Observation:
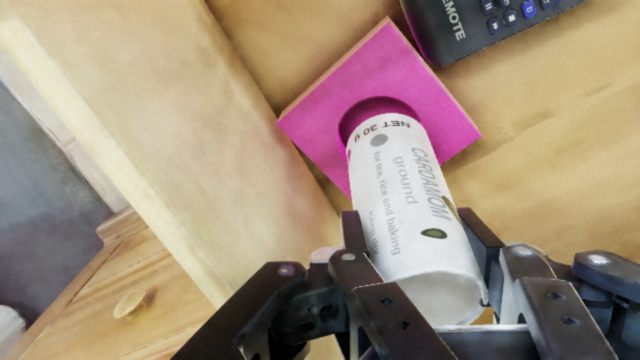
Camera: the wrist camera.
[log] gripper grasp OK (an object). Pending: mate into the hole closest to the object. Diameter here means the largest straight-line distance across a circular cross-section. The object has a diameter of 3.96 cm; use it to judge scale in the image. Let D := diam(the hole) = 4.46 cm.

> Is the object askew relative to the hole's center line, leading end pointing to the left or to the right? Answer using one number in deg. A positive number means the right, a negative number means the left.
-6
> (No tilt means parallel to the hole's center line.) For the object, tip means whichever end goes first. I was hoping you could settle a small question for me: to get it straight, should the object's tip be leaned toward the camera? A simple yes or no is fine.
No
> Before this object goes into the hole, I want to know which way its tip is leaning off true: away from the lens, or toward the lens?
Toward the lens
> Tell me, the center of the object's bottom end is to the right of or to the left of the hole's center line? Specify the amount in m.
Right, 0.0033 m
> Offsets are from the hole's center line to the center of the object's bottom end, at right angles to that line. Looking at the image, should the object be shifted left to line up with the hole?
Yes
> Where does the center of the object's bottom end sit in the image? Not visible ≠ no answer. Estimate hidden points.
(386, 147)
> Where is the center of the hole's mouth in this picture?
(379, 138)
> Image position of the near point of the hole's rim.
(376, 96)
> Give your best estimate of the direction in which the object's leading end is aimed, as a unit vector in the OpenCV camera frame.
[-0.03, -0.64, 0.76]
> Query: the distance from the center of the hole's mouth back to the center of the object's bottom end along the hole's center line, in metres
0.0130 m
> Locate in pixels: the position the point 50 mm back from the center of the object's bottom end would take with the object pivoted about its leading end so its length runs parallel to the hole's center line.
(390, 199)
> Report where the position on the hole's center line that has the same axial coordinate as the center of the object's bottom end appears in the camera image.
(379, 148)
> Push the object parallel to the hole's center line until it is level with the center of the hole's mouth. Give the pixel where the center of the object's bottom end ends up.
(385, 137)
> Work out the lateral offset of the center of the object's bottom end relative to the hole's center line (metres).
0.0033 m
